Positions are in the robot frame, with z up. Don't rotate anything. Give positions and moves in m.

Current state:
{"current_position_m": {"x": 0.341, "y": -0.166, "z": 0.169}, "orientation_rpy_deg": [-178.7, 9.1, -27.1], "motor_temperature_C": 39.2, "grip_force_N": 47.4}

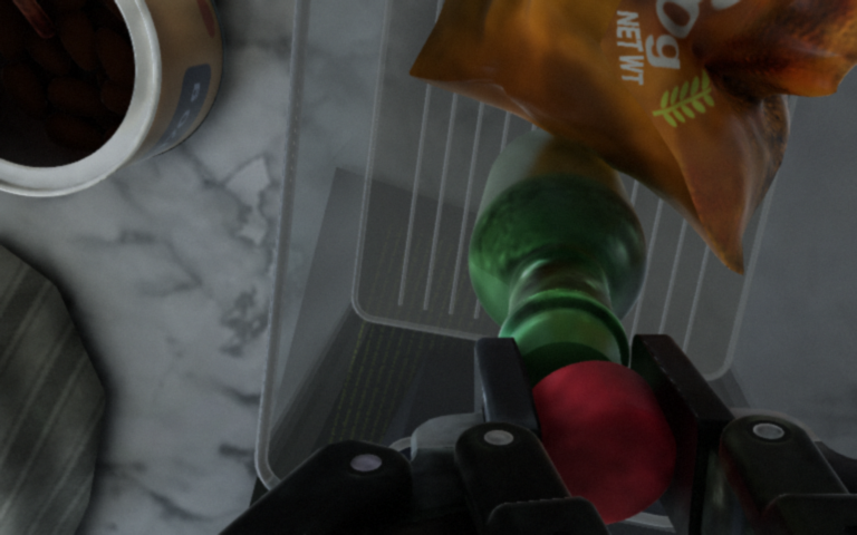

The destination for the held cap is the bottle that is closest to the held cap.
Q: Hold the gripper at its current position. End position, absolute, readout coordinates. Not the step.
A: {"x": 0.341, "y": -0.166, "z": 0.169}
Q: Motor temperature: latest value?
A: 39.2 C
